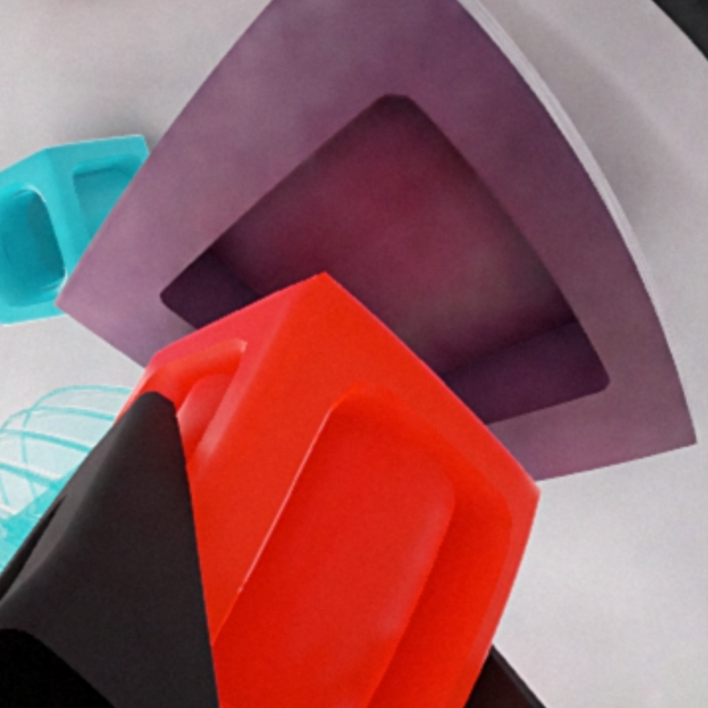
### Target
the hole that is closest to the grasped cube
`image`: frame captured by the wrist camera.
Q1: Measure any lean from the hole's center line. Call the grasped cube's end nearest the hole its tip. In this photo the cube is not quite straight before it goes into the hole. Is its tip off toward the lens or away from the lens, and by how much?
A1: Toward the lens, 10°

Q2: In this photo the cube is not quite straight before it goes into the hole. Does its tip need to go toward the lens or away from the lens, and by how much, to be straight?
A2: Away from the lens, 10°

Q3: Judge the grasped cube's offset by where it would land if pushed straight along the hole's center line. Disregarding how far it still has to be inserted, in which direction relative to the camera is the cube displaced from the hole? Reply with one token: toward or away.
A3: away

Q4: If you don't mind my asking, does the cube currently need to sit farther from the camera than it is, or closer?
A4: closer

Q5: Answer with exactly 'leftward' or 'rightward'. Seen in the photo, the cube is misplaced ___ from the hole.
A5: leftward

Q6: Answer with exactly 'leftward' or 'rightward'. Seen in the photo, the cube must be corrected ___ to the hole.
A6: rightward

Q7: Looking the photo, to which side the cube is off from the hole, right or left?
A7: Left

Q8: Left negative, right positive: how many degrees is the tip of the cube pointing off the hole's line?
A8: 8°

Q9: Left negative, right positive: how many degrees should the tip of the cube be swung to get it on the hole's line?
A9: -8°

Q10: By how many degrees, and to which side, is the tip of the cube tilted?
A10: 8° to the right
